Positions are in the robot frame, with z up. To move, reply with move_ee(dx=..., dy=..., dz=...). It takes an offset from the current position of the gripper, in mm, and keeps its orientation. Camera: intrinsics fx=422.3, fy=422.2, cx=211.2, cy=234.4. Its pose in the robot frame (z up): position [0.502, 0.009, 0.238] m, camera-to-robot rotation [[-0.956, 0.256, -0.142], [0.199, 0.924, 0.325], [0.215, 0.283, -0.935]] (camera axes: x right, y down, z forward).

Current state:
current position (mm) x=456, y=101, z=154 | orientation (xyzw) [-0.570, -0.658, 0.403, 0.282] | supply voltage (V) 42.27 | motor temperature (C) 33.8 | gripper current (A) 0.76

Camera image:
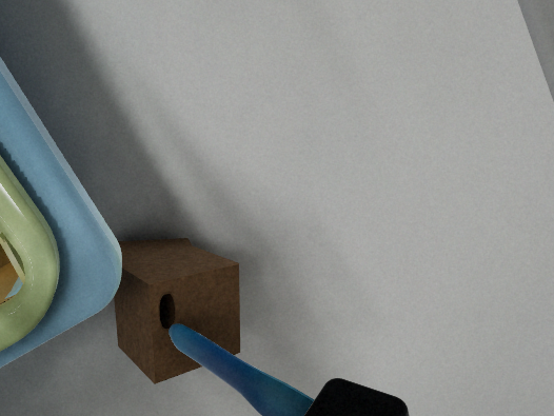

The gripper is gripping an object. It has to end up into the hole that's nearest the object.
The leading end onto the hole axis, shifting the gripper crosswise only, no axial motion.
move_ee(dx=-3, dy=-5, dz=-1)
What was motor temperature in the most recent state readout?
33.8 C
